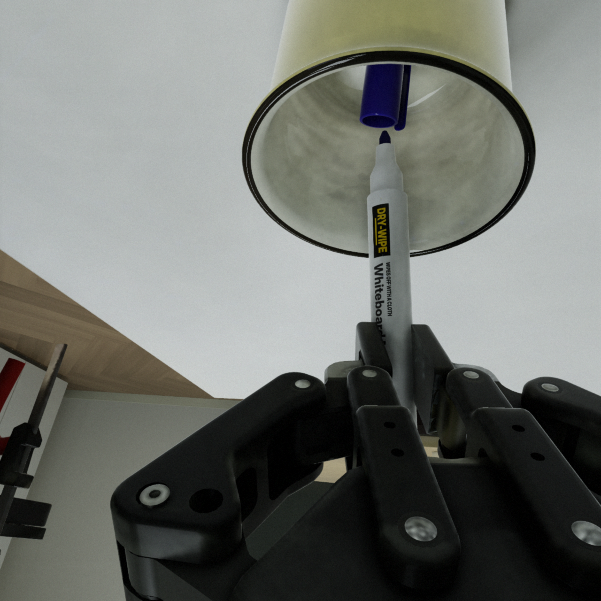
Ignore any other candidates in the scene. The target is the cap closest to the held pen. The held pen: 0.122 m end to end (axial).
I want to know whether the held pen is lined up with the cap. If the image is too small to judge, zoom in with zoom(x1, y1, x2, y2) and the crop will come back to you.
zoom(330, 70, 470, 210)
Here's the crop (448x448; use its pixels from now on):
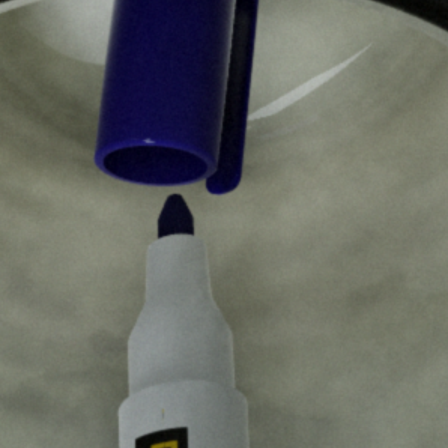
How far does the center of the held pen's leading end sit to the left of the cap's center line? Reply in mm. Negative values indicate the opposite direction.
-2.9
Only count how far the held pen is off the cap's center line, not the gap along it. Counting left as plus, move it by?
2.9 mm
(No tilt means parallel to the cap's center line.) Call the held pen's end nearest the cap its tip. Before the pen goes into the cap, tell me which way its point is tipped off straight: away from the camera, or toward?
Away
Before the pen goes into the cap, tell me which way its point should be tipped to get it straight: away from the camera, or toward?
Toward
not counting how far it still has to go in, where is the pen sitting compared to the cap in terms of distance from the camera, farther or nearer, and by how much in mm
nearer, 5.0 mm
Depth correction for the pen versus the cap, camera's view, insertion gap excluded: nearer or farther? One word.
farther
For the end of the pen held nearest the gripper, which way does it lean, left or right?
right
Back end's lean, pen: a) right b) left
a
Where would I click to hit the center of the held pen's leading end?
(174, 194)
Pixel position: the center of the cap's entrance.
(154, 165)
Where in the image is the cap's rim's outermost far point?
(153, 183)
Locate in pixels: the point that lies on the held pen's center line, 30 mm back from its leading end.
(182, 420)
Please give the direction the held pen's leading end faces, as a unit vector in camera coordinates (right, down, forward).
[0.01, -0.98, 0.22]
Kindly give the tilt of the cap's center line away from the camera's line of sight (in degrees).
70°
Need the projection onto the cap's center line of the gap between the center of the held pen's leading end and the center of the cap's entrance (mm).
5.3 mm
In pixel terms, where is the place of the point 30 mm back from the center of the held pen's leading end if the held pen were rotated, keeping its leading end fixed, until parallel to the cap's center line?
(145, 436)
